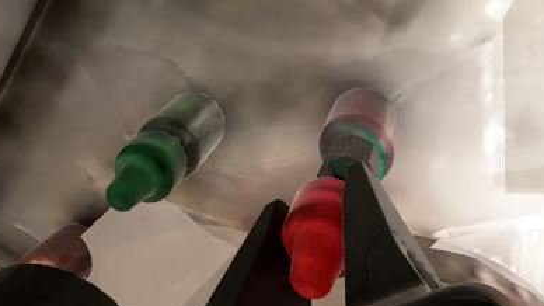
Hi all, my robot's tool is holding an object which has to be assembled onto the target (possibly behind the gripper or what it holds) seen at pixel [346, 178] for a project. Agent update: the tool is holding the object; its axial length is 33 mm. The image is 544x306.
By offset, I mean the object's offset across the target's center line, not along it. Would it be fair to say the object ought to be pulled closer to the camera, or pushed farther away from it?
pulled
